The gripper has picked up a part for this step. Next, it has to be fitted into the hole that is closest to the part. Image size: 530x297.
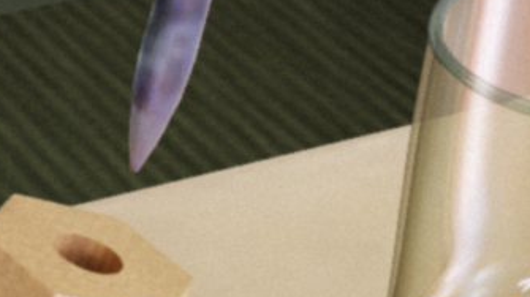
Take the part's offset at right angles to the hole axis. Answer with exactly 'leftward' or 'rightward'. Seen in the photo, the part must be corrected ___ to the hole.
leftward

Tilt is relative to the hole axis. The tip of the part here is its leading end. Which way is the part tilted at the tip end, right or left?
Right

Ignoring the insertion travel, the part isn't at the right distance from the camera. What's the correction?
Bring it closer to the camera.

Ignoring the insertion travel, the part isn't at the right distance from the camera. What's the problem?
It's too far from the camera.
